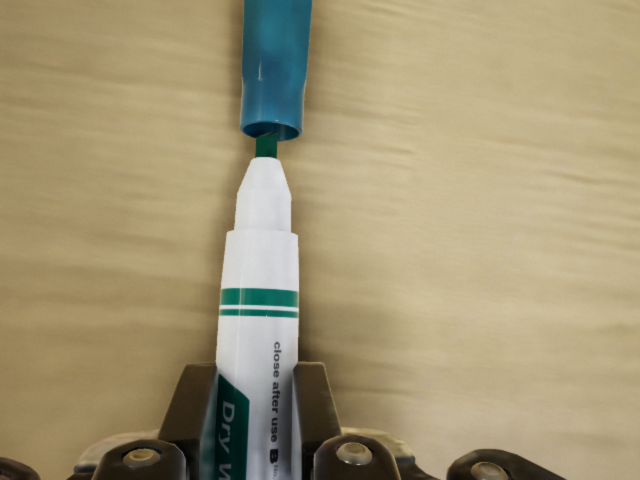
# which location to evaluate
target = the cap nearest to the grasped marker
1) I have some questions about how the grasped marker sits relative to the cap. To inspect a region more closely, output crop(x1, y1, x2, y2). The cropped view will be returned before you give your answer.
crop(190, 70, 350, 230)
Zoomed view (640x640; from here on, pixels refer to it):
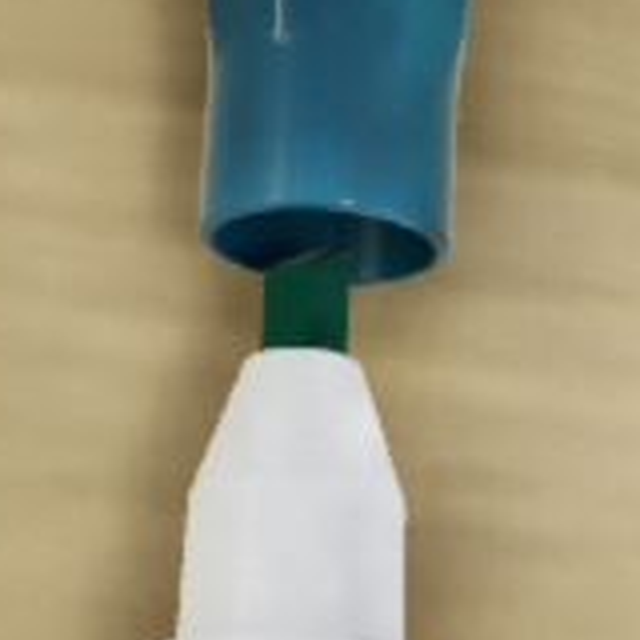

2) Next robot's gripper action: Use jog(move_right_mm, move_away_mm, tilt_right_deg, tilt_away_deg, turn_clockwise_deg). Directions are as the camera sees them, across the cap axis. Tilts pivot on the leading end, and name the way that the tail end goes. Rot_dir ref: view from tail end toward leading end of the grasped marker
jog(0.4, 1.8, -1, 0, 0)
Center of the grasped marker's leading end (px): (318, 240)
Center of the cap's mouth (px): (324, 247)
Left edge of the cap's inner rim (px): (211, 239)
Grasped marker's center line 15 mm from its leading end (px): (306, 495)
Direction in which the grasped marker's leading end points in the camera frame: [0.03, -0.99, 0.15]
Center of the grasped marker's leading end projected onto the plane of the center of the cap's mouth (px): (318, 237)
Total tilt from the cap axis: 1°
